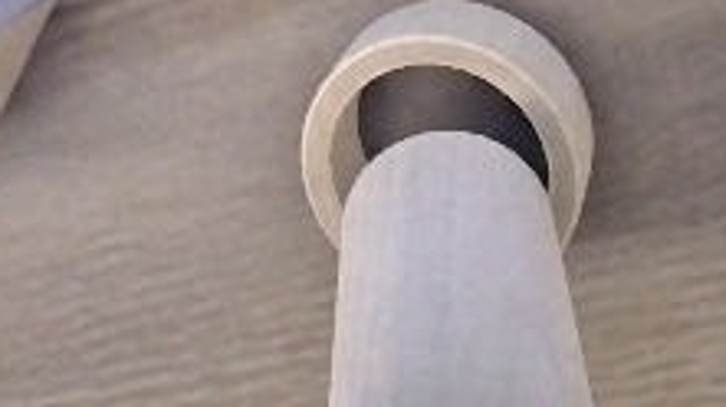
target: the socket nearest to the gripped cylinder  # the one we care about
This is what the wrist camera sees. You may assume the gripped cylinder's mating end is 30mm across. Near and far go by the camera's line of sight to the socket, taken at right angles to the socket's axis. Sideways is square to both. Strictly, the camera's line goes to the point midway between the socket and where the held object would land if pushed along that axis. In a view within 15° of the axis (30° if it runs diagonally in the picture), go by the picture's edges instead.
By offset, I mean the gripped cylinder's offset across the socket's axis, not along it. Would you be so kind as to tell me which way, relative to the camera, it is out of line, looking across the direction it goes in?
Away from the camera

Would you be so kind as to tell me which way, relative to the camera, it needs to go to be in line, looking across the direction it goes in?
Toward the camera

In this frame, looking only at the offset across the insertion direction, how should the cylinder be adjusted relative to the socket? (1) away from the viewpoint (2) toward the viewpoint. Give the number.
2

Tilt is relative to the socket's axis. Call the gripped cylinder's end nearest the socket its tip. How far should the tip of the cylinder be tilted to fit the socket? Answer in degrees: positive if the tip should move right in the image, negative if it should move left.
+13°

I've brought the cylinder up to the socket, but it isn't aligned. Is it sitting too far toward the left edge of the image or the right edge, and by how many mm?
The right edge, 4.7 mm
